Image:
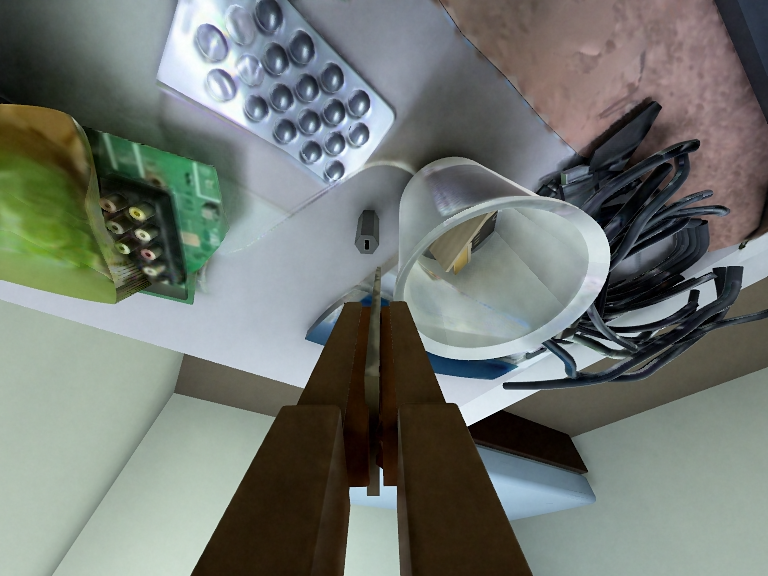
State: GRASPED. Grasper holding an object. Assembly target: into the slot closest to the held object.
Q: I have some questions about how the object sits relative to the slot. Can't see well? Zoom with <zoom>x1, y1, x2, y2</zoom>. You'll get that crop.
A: <zoom>350, 230, 450, 330</zoom>
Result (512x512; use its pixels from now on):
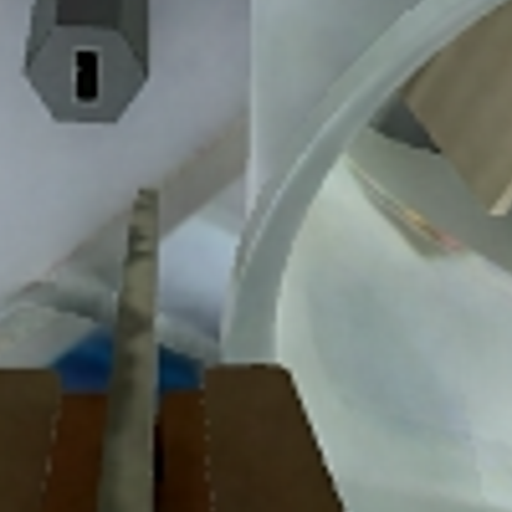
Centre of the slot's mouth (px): (86, 76)
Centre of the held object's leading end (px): (148, 191)
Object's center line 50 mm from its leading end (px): (141, 337)
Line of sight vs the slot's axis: 29.6°
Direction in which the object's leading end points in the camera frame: [-0.01, -0.28, 0.96]
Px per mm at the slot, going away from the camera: 7.4
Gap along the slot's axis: 21.5 mm
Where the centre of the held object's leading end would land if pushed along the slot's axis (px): (148, 90)
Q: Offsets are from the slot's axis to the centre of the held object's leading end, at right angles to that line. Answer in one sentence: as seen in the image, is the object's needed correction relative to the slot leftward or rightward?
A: Its needed correction is leftward.
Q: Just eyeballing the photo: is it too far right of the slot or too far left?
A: It's too far right.
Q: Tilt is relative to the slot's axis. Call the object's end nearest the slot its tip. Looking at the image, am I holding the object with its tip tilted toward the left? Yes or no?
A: No
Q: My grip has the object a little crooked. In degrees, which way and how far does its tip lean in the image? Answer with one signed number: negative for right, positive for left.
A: -1.5°
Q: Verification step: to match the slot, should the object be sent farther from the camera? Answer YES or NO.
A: NO
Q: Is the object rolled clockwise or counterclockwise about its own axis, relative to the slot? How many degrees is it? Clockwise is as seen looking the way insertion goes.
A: Can't tell exactly from this view: probably between 2.0° clockwise and 26.0° counterclockwise. I'd look again from closer, or from another side.
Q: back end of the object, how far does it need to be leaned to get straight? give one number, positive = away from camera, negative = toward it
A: +22.8°
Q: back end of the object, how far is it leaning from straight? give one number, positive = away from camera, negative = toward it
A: -22.8°
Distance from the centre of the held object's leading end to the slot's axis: 7.7 mm
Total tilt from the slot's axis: 22.9°
